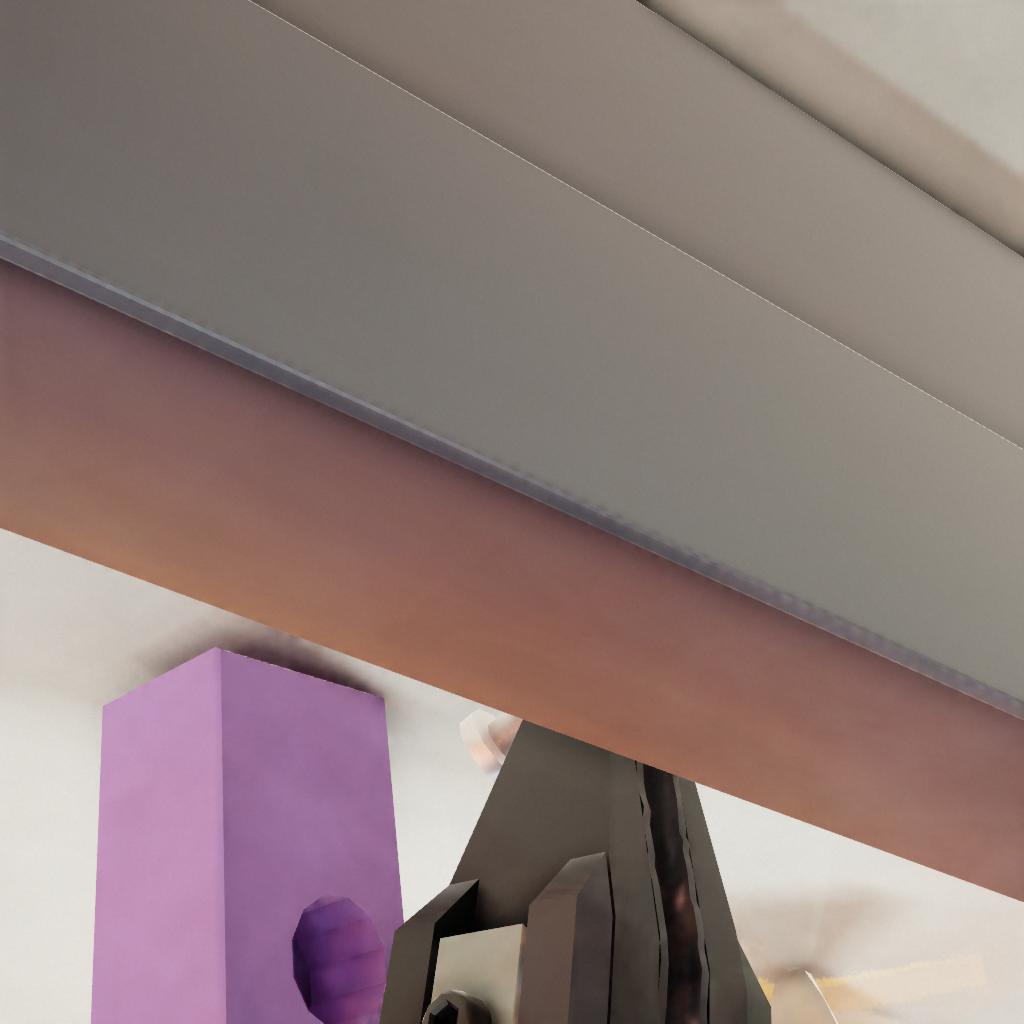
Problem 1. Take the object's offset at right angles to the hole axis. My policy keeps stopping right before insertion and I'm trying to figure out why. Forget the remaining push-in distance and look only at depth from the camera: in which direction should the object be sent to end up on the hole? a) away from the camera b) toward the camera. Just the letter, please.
a
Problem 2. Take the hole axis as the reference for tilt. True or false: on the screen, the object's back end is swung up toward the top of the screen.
True
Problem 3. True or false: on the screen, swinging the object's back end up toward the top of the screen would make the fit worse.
True
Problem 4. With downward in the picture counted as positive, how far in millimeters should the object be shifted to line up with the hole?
+16.1 mm
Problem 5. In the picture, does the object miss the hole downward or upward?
It misses upward in the picture.
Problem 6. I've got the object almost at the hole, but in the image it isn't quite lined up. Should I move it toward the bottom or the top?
bottom
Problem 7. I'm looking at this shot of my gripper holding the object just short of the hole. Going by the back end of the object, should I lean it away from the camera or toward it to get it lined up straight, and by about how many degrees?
Toward the camera, 13°
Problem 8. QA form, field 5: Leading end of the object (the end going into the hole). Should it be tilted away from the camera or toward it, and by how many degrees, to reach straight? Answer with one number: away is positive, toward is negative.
13°
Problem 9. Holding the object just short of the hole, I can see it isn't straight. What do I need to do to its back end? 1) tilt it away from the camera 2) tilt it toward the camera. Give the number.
2
